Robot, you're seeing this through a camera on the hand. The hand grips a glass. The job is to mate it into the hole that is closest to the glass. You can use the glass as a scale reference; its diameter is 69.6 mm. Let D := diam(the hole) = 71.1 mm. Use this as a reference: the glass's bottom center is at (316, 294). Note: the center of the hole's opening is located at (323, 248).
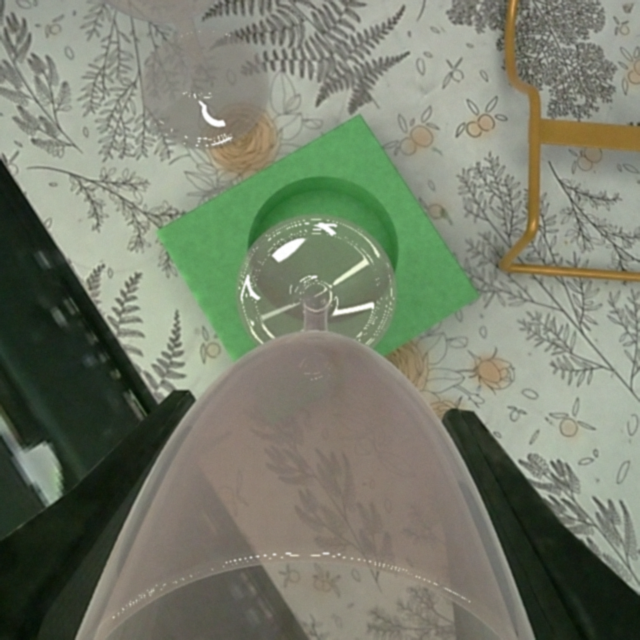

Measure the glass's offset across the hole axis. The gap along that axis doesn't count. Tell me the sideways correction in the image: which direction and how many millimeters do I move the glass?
Right, 3 mm
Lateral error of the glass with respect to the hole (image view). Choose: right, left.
Left
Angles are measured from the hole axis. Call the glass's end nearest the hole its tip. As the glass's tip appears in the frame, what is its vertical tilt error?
Tip tilted up
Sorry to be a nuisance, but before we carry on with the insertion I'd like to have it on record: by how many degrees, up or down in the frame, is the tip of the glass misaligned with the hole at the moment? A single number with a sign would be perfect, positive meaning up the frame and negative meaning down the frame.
+24°
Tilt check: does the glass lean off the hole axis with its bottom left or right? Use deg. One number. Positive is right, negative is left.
1
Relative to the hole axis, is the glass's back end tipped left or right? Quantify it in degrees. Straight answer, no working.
Left, 1°
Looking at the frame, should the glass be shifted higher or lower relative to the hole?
Higher
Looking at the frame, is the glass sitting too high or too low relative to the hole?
Too low
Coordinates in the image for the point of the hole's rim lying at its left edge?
(247, 248)
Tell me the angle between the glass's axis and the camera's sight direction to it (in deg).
13°
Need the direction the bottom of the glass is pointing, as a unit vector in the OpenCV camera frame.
[0.00, -0.27, 0.96]
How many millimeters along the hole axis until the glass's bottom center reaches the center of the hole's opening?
Can't tell exactly when looking along the axis: probably 0 to 21 mm. A side view would settle it.
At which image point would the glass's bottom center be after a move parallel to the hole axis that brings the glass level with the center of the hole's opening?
(315, 300)
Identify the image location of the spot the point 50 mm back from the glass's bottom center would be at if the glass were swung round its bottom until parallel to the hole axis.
(318, 269)
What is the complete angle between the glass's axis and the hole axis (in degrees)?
24°
